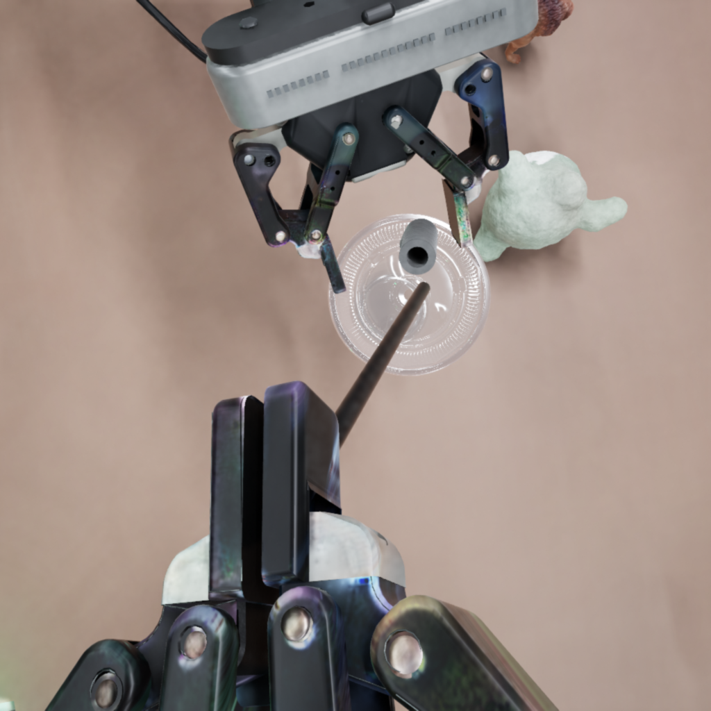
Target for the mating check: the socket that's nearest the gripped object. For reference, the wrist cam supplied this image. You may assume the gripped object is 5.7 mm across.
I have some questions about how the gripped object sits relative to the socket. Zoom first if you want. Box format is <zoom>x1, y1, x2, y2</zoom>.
<zoom>360, 230, 470, 340</zoom>
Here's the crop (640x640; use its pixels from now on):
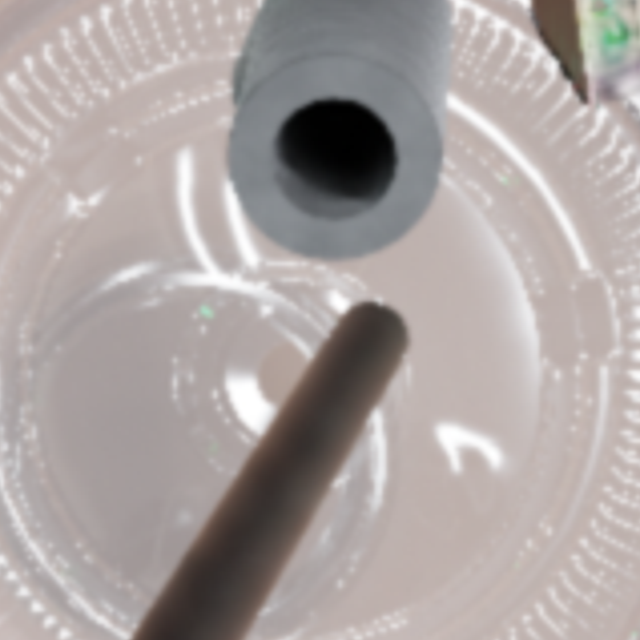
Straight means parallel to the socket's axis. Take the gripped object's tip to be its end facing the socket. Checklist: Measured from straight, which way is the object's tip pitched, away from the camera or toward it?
The tip is pitched 4.1° away from the camera.
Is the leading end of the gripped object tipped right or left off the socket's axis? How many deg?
6.8 degrees right
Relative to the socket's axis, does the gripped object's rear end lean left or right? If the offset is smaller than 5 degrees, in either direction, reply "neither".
left
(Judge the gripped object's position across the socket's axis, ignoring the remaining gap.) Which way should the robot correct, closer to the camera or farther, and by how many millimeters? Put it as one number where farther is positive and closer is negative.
+2.1 mm
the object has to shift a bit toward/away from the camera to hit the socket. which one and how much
away, 2.1 mm
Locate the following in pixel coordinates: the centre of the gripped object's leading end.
[371, 339]
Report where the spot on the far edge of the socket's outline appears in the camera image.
[325, 219]
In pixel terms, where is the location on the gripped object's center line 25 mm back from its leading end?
[317, 427]
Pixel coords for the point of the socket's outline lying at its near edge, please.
[342, 98]
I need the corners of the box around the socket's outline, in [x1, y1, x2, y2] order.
[271, 98, 397, 219]
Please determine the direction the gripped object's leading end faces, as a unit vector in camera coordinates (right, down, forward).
[0.24, -0.34, 0.91]
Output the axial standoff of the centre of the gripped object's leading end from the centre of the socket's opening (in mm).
51.0
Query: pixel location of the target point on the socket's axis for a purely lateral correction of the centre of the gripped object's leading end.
[300, 355]
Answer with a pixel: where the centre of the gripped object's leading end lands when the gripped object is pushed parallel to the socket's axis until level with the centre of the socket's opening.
[395, 144]
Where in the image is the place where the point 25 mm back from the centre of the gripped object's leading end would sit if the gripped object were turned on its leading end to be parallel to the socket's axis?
[356, 459]
